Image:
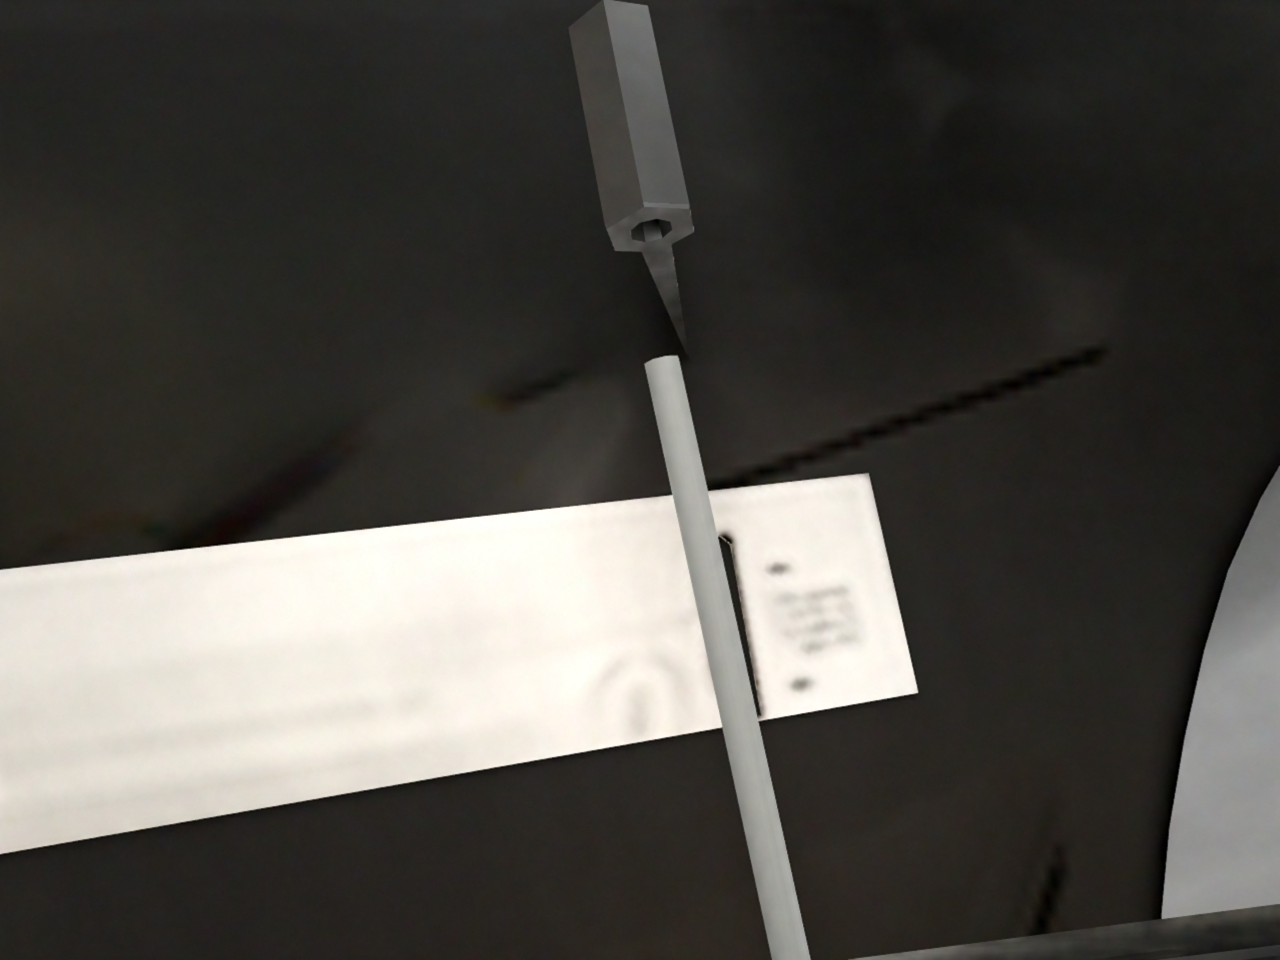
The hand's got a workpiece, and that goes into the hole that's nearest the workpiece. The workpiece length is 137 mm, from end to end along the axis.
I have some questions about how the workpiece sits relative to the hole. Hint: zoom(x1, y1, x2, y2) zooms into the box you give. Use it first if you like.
zoom(400, 80, 1020, 700)
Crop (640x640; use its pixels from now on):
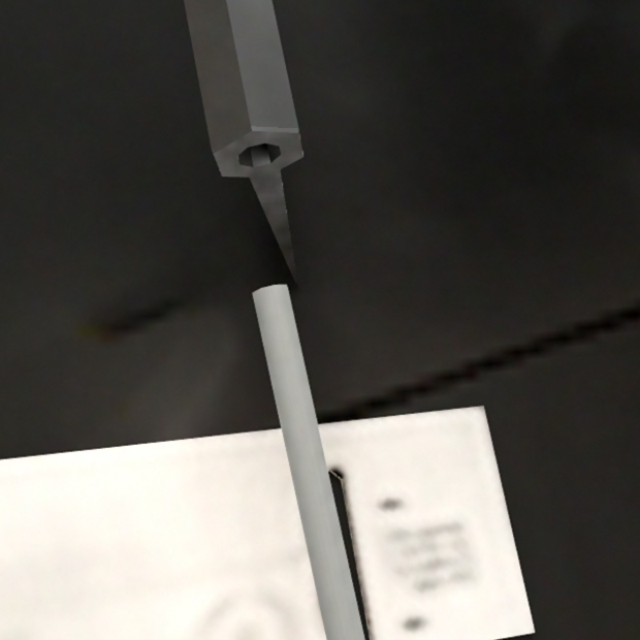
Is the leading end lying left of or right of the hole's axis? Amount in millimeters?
2.0 mm left
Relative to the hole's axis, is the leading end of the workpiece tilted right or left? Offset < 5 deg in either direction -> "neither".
neither
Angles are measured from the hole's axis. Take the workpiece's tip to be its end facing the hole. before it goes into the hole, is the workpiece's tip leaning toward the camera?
yes
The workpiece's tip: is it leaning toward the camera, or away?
toward
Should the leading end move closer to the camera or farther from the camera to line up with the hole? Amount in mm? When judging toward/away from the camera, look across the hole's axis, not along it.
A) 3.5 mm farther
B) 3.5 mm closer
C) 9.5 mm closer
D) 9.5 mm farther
D
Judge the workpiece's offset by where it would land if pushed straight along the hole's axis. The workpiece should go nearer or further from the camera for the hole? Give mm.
Further, 9.5 mm.
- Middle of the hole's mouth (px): [259, 155]
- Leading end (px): [270, 290]
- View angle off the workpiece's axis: 76.1 deg
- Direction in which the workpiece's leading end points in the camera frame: [-0.20, -0.97, 0.11]
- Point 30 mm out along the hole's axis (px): [300, 362]
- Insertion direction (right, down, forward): [-0.18, -0.96, 0.20]
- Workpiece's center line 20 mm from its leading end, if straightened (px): [301, 450]
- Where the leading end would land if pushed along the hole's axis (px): [237, 122]
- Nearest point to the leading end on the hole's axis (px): [289, 310]
